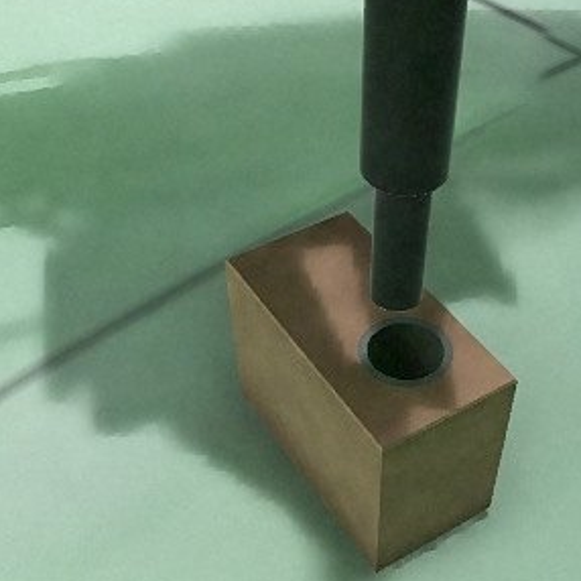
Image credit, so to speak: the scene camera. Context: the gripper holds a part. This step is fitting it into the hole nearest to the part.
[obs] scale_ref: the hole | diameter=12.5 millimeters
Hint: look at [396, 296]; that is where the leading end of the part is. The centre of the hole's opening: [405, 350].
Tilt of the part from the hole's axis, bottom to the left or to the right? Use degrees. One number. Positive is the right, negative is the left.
-0.5
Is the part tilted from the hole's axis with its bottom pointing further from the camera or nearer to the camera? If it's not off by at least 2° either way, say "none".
none
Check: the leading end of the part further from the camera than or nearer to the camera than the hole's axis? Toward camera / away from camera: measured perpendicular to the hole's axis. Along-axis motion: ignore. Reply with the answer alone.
Nearer
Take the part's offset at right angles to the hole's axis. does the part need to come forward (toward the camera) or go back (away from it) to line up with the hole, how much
back, 3.9 mm
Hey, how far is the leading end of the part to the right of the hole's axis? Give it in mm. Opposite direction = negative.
-2.0
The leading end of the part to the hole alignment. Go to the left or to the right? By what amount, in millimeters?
Right, 2.0 mm
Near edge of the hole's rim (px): [403, 380]
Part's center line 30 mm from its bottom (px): [407, 124]
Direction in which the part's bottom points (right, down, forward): [-0.04, 0.64, 0.77]
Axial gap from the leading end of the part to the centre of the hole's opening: 15.6 mm
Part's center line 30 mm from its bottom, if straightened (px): [405, 123]
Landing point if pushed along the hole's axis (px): [392, 367]
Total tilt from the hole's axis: 0.6°
